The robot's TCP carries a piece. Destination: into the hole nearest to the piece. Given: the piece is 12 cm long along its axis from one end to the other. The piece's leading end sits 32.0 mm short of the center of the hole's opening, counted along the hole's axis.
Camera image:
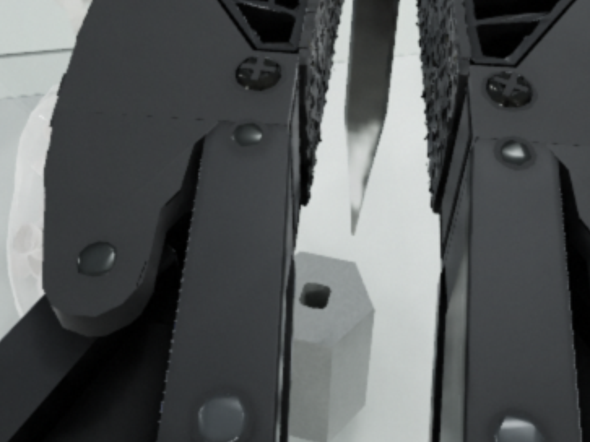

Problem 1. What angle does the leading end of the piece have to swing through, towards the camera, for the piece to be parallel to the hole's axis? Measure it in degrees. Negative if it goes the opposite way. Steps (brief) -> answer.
If it were straight, the piece would be seen about 44° from end-on
It's seen about 45° from end-on
Its rear end leans 45 - 44 = 1° farther from the camera, so its leading end points closer to the camera
Answer: -1
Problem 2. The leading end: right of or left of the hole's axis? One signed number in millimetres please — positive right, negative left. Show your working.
Leading end at [355, 226], hole at [315, 295]
Gap along the axis ≈ 32.0 mm
Pushed straight in, it lands at [349, 307]
Its miss has a component of 34.6 px right
Scale that way ≈ 3.53 px/mm
Offset = 34.6 / 3.53 = 9.8 mm
Answer: 9.8
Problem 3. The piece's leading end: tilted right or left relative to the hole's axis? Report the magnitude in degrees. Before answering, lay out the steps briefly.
Leading end at [355, 226]
50 mm back along its center line: [370, 62]
If it were straight, that would be at [367, 64]
The difference has a component of 3.2 px right
At about 4.54 px/mm, that's 3.2 / 4.54 = 0.7 mm
Its rear end leans asin(0.7 / 50) = 1° that way, so its leading end points left
Answer: left, 1°
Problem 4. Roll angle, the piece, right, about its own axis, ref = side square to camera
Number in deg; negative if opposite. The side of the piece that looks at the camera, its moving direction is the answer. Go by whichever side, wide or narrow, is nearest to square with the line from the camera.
-7
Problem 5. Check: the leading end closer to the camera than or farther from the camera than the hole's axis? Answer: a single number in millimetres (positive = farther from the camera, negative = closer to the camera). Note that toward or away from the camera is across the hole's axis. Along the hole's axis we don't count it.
-3.3
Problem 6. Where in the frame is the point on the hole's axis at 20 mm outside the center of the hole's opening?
[316, 246]
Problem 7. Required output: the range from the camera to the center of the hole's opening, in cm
21.7 cm
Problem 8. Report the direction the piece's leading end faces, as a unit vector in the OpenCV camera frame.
[-0.06, 0.85, 0.53]
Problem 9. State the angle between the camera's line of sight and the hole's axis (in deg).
39°
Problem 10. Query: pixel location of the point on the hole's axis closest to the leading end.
[317, 214]
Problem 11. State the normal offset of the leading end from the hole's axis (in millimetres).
10.3 mm
